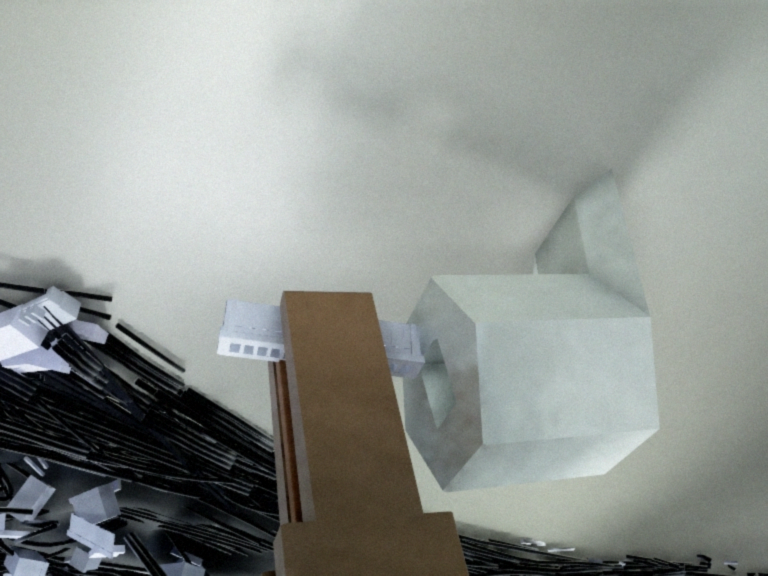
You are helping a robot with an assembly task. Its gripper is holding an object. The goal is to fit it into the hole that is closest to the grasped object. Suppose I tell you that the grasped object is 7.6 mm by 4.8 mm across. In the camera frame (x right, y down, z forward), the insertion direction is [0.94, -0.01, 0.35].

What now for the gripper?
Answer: Tilt the object's back end 10 deg down in the image and 7 deg closer to the camera, pivoting on its leading end. Shift the object 5.0 mm down in the image and 4.9 mm closer to the camera. Then push it straight in.
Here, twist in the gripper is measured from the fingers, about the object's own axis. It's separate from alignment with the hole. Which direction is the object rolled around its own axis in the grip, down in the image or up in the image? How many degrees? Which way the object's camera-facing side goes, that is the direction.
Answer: up, 1 deg
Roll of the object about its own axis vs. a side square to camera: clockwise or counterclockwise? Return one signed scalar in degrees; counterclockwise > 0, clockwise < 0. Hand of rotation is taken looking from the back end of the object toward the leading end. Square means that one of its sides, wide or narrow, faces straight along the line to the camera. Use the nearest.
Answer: 36
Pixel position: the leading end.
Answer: (419,351)
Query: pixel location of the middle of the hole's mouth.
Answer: (436,382)
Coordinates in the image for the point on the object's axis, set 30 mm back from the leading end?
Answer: (228,325)
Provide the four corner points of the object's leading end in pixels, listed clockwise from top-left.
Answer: (422,322), (425,362), (416,379), (414,340)
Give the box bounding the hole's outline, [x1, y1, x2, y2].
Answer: [418, 334, 456, 430]
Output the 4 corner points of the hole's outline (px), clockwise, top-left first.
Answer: (436,334), (456,402), (436,430), (418,364)
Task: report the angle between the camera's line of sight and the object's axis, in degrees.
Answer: 75 deg
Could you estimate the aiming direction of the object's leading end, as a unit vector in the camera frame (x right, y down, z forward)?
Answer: [0.97, 0.14, 0.21]
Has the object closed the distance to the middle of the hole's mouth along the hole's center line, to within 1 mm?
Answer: yes
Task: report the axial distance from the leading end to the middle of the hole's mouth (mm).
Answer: 0.5 mm
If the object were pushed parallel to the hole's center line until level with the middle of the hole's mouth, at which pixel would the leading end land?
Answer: (422,350)
